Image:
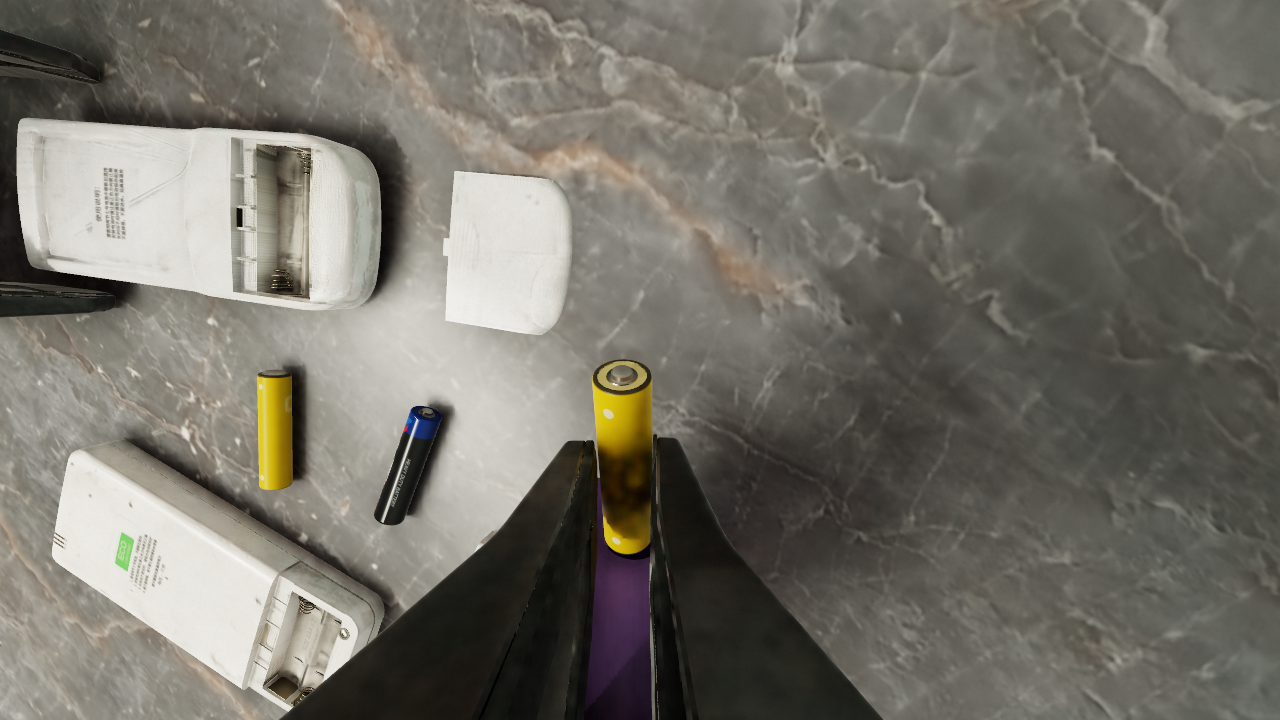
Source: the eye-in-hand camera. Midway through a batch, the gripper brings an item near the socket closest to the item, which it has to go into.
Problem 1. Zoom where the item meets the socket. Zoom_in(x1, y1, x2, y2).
zoom_in(500, 370, 750, 620)
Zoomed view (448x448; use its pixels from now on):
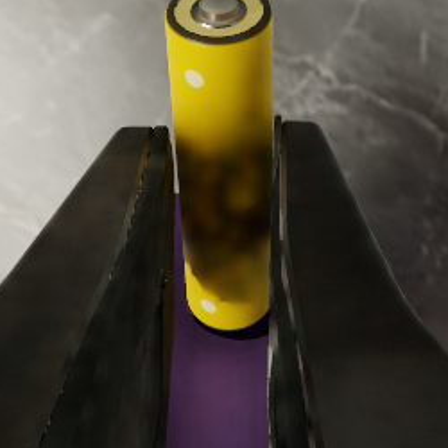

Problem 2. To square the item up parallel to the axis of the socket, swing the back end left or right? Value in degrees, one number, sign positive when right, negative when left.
0.2
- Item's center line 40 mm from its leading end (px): (219, 31)
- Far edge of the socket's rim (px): (240, 236)

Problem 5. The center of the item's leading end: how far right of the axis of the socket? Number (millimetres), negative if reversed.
-2

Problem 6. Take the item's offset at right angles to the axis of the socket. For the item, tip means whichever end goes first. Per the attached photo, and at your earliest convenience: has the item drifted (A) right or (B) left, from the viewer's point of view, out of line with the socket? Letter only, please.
B
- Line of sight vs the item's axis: 37.2°

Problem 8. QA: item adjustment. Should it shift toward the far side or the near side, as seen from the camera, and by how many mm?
Far side, 4 mm

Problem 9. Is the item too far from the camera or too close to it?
Too close to the camera, by 4 mm.
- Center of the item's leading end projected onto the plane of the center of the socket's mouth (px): (230, 312)

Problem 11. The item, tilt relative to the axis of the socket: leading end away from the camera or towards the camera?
Towards
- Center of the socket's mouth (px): (242, 285)
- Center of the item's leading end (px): (230, 299)
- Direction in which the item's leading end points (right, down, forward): [0.01, 0.82, 0.57]
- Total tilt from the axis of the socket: 1.5°
